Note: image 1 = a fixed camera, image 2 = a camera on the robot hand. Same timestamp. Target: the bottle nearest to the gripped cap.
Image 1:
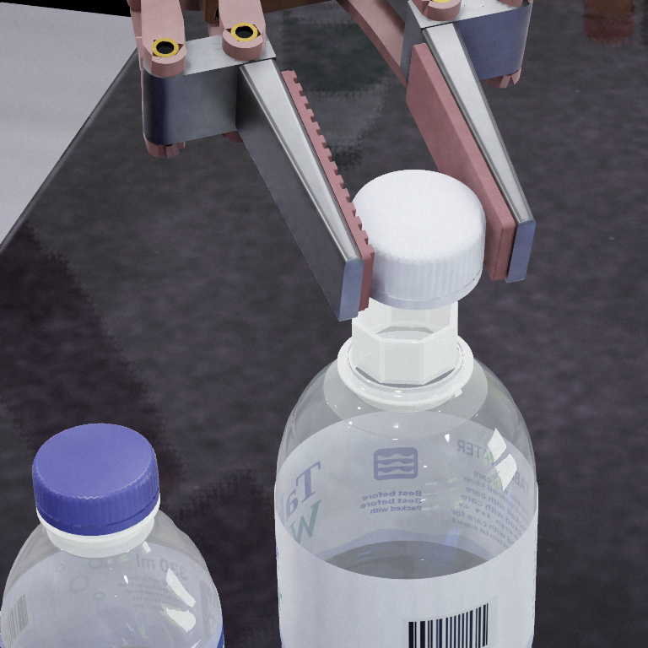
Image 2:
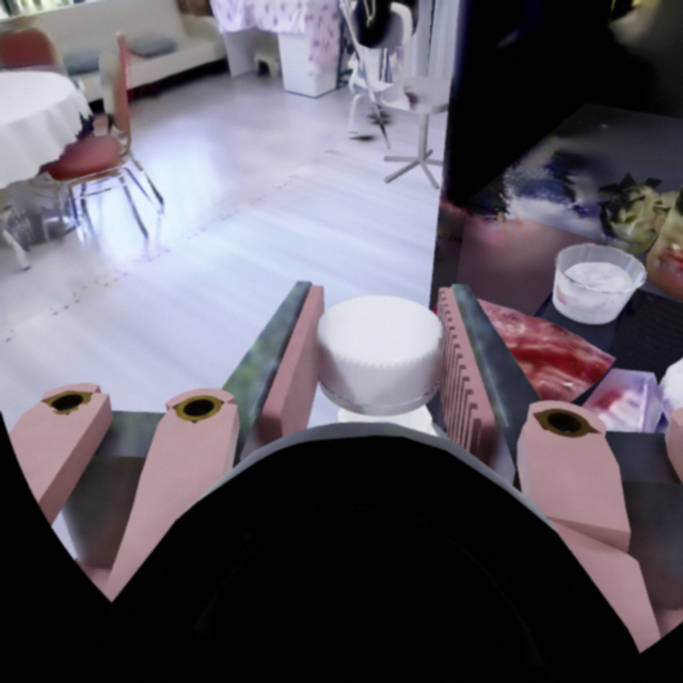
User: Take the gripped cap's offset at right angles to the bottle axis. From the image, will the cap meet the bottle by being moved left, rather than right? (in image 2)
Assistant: No
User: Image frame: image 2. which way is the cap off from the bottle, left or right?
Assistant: left
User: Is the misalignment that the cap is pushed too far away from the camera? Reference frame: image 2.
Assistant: Yes
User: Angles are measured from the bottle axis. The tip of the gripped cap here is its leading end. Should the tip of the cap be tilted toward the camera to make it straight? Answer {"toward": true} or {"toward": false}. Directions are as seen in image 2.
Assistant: {"toward": false}
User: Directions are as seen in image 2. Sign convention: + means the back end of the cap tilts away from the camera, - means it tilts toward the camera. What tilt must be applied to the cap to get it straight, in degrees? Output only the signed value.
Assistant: -10
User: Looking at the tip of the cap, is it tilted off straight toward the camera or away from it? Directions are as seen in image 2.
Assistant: Toward
